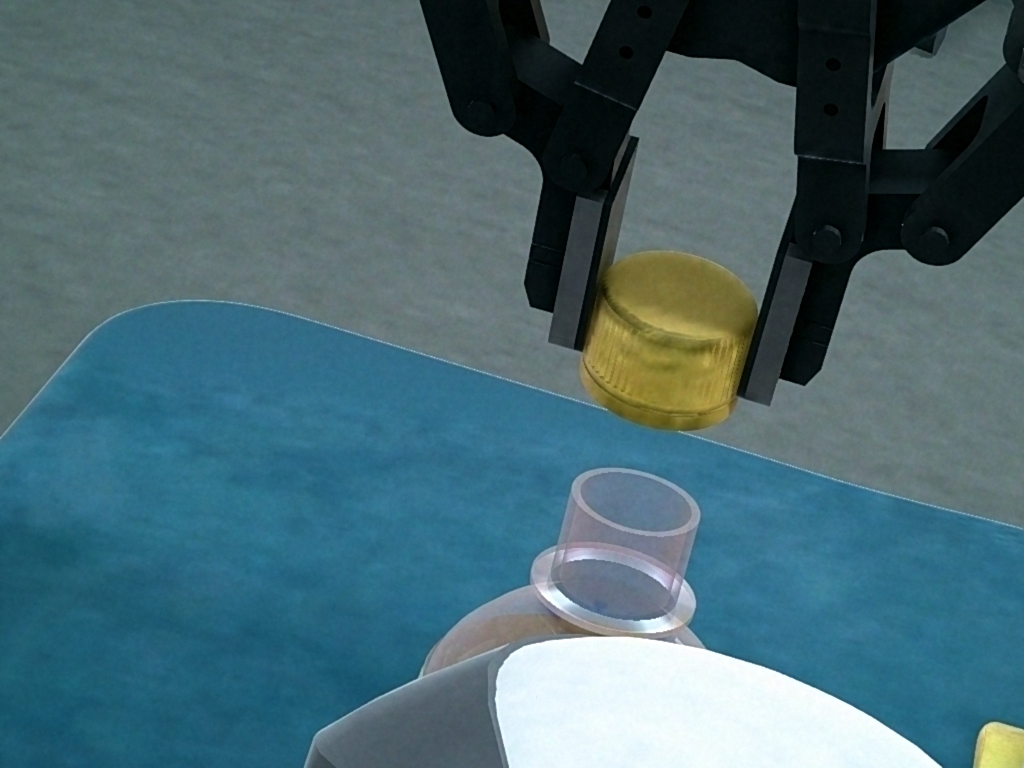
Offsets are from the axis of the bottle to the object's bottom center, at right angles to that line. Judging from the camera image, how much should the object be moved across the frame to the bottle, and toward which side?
1.8 mm toward the right

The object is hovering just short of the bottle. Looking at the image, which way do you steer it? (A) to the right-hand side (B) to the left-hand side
A

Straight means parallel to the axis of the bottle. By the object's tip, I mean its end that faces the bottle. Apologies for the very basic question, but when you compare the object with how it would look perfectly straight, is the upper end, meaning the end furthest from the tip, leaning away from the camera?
No

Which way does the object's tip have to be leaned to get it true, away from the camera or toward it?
Toward

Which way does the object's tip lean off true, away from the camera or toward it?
Away

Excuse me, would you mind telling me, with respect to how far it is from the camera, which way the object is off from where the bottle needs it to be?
Too far from the camera

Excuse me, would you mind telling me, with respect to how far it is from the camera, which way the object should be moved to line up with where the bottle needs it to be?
Nearer the camera
